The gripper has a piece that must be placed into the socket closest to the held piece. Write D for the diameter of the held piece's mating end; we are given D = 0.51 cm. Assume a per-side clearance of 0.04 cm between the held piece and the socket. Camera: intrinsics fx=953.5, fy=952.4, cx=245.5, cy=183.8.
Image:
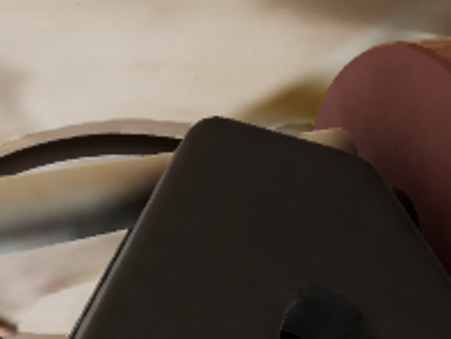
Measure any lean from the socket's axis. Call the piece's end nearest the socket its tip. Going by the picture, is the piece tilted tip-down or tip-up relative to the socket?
tip-up
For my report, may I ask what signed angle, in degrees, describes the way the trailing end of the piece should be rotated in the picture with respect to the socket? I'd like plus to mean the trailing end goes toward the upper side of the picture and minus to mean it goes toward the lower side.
+2.4°
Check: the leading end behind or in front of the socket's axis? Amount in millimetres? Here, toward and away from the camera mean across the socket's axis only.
2.8 mm behind
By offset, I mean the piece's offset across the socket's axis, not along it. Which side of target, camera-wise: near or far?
Far.
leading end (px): (342, 154)
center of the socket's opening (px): (396, 225)
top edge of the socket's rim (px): (390, 187)
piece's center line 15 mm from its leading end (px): (166, 186)
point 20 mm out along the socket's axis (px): (153, 268)
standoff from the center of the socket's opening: 2.1 mm
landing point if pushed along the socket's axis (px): (364, 151)
